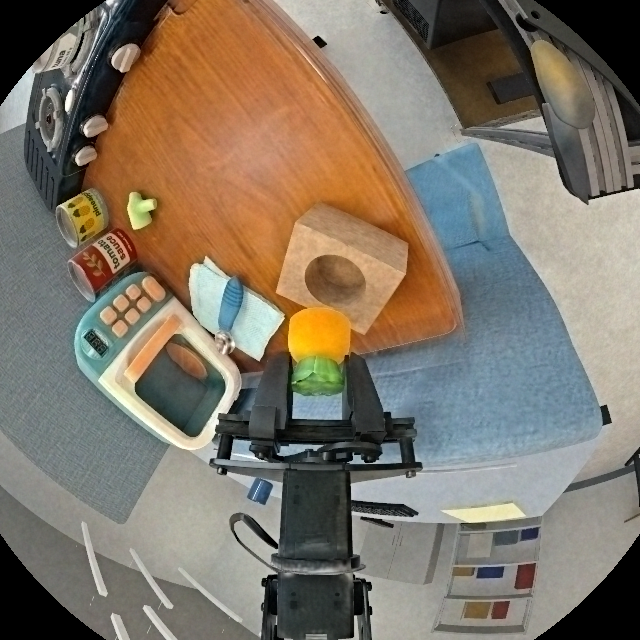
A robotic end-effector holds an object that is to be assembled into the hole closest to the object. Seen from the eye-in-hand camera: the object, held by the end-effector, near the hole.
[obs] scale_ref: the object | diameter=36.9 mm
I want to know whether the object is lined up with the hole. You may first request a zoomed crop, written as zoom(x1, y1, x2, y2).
zoom(190, 220, 440, 470)
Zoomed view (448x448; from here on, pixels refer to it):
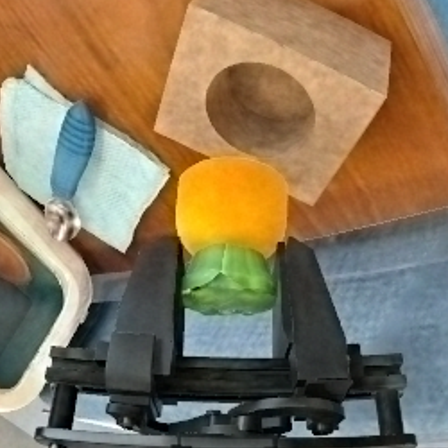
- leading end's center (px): (233, 183)
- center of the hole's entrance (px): (258, 113)
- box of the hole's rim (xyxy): [205, 61, 315, 158]
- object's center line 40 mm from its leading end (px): (226, 297)
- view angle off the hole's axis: 37 degrees
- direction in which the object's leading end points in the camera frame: [0.05, -0.87, 0.50]
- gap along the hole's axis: 26 mm
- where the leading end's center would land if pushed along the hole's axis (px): (254, 139)
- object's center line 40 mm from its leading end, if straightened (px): (190, 274)
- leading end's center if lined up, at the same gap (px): (237, 156)
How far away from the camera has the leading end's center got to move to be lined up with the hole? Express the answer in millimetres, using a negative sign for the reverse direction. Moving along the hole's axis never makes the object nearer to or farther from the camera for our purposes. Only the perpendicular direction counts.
-12
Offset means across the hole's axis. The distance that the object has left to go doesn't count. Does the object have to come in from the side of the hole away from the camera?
Yes
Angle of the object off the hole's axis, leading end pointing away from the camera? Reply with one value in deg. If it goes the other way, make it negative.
-13
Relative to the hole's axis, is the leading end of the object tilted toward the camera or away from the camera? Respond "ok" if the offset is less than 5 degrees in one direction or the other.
toward
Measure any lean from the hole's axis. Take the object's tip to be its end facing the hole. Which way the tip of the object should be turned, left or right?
It should be turned to the right.
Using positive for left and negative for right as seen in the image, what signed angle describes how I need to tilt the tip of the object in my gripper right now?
-19°
